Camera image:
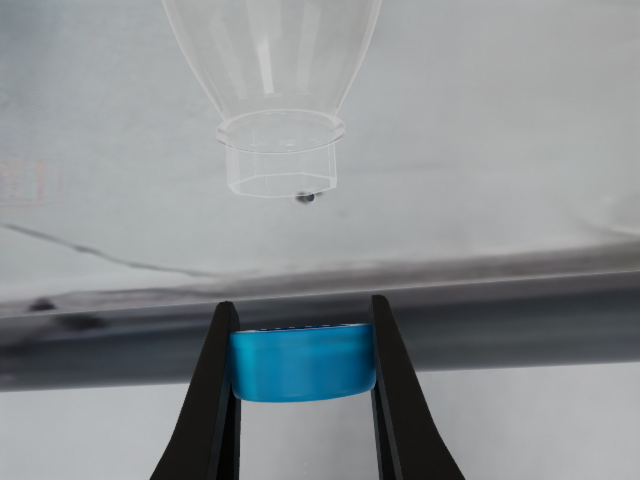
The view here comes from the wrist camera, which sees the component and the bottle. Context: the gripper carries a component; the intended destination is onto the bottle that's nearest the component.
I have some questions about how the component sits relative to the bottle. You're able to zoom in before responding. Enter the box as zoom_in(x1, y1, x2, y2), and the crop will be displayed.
zoom_in(70, 110, 410, 450)
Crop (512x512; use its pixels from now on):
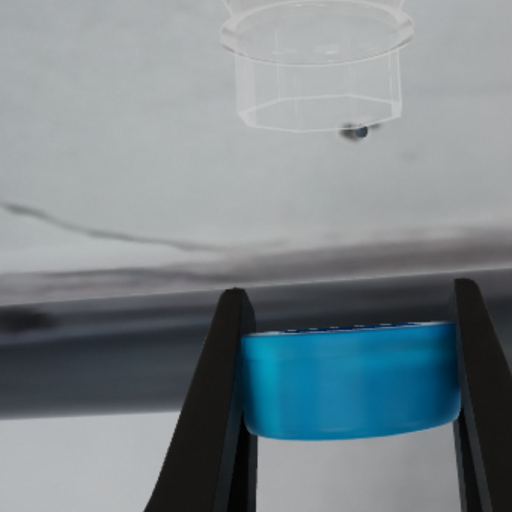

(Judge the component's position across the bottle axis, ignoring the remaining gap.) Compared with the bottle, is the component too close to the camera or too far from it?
Too close
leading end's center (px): (348, 328)
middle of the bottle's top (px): (322, 114)
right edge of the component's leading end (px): (455, 321)
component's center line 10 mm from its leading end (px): (352, 395)
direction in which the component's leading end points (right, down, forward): [-0.06, -0.99, 0.13]
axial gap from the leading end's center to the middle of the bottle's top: 33.7 mm
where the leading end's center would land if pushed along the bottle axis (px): (336, 110)
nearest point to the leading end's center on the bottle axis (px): (333, 328)
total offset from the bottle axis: 3.6 mm
